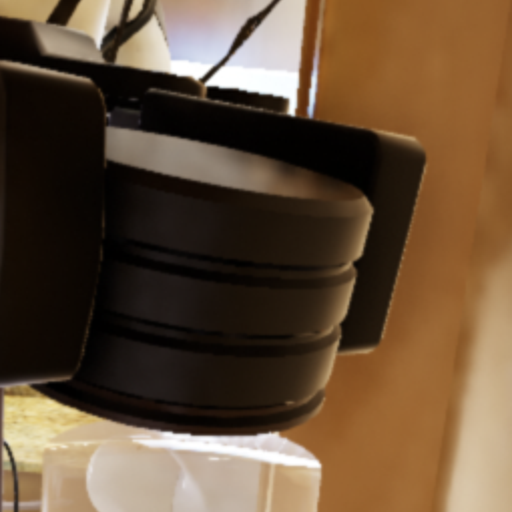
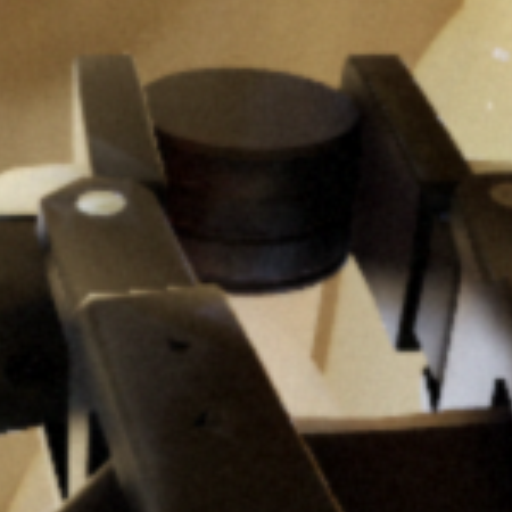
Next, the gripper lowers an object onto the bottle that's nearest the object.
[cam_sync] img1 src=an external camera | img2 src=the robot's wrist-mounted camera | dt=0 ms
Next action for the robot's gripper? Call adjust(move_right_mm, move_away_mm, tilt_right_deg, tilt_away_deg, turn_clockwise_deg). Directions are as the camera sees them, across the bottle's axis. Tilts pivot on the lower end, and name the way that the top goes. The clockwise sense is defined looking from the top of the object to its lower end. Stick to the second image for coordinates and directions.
adjust(-0.4, 4.2, 2, -10, 0)
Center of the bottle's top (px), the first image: [184, 455]
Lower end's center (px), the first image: [166, 365]
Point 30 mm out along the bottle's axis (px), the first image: [210, 108]
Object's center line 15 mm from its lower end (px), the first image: [194, 204]
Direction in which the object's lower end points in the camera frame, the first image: [-0.20, 0.90, 0.38]
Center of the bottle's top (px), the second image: [230, 266]
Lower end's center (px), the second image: [236, 241]
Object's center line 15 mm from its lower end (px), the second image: [244, 134]
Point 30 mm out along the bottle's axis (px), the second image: [249, 74]
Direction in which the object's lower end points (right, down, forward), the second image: [-0.02, 0.97, 0.26]
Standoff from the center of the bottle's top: 7.4 mm
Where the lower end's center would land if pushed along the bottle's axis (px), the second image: [231, 286]
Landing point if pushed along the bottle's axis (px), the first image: [161, 441]
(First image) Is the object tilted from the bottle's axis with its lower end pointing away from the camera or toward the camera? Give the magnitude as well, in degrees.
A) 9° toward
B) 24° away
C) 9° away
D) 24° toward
C
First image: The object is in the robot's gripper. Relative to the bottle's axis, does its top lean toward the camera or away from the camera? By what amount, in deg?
Toward, 9°
